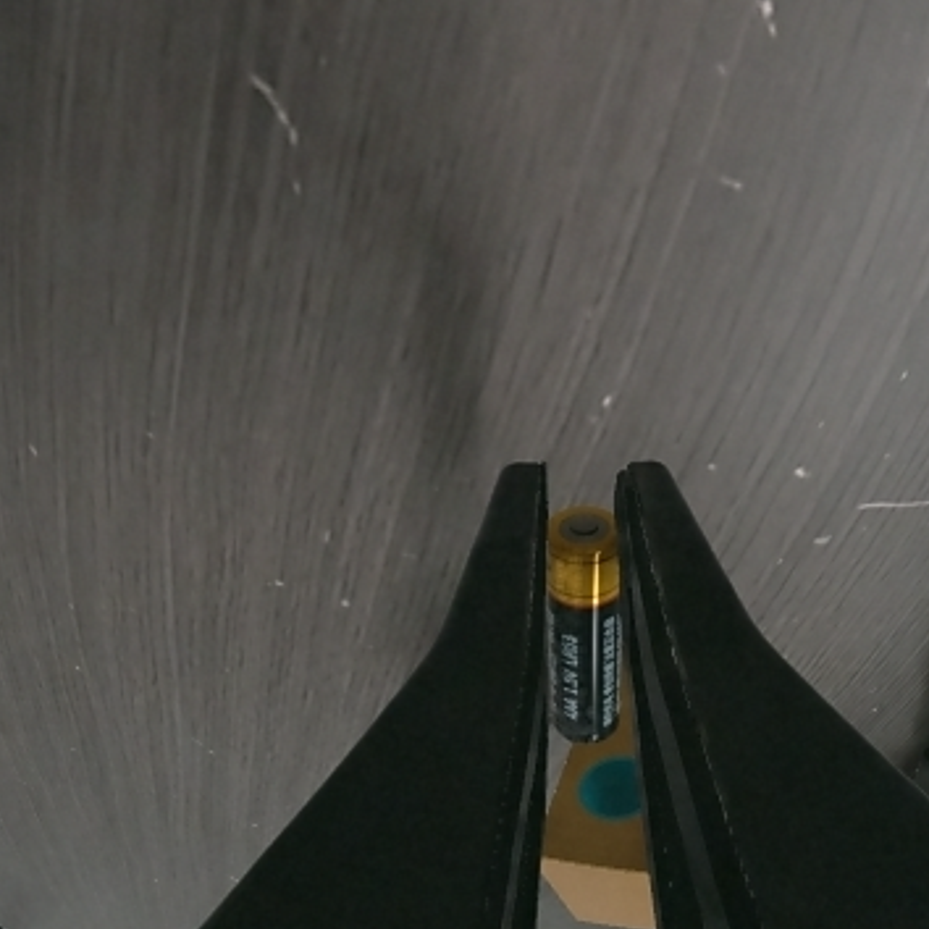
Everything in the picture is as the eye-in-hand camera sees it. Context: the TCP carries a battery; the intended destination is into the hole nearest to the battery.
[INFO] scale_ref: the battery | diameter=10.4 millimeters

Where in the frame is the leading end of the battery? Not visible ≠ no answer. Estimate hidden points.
(586, 722)

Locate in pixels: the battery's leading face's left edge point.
(553, 728)

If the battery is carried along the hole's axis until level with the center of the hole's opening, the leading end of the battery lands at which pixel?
(613, 788)

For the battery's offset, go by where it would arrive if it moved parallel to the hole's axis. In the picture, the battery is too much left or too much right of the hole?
Too much left

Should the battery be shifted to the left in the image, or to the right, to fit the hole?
It should be shifted to the right.

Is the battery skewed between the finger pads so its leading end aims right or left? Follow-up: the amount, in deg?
Left, 0.5°

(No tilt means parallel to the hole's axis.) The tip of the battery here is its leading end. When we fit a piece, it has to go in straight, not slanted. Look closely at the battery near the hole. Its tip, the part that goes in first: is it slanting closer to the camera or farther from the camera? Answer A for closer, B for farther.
A

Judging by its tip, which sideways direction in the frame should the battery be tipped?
Right

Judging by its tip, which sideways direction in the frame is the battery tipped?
Left

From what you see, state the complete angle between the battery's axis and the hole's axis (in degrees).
12.1°

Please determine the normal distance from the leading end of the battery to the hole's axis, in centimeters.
0.08 cm
